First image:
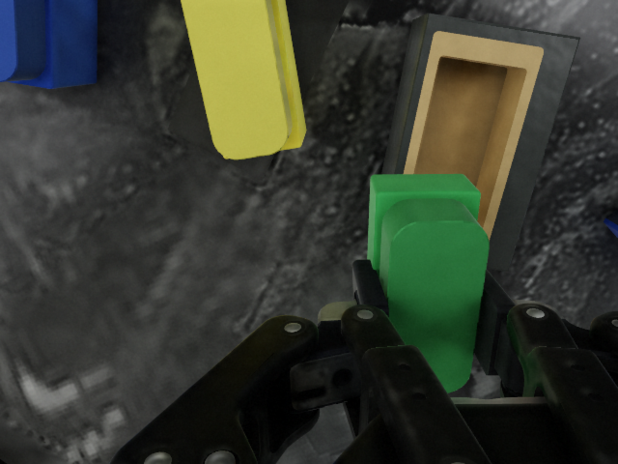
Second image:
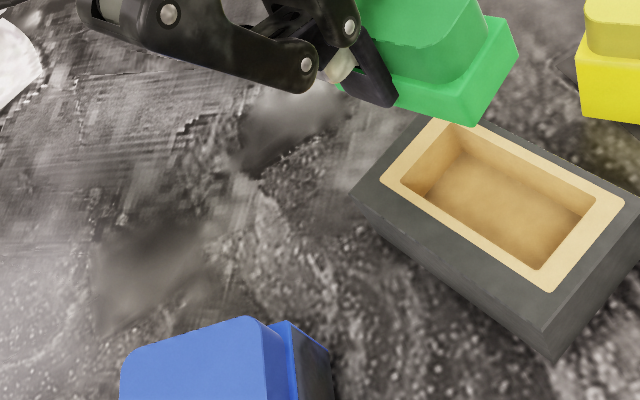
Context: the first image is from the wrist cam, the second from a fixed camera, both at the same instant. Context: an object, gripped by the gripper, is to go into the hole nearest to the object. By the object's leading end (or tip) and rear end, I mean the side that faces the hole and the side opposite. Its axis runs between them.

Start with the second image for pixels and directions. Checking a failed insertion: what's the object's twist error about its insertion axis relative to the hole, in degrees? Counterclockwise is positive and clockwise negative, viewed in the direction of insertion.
9°
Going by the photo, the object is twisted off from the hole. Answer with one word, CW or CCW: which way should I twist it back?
CW
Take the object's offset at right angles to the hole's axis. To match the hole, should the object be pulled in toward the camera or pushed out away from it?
Pulled in
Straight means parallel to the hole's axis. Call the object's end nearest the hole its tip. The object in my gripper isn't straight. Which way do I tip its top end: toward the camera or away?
Toward the camera.
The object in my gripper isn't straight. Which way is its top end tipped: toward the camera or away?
Away from the camera.
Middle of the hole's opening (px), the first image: [462, 149]
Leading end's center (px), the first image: [411, 259]
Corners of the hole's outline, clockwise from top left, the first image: [440, 54], [527, 68], [481, 233], [402, 220]
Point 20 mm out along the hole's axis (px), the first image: [476, 159]
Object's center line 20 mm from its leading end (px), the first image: [422, 287]
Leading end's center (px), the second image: [421, 73]
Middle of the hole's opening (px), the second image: [490, 189]
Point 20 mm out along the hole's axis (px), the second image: [479, 160]
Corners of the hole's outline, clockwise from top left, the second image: [451, 121], [598, 198], [537, 272], [398, 181]
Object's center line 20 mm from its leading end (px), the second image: [400, 36]
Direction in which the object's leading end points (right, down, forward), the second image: [0.47, 0.47, 0.75]
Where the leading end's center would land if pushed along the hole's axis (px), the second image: [440, 116]
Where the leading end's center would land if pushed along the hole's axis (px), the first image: [401, 233]
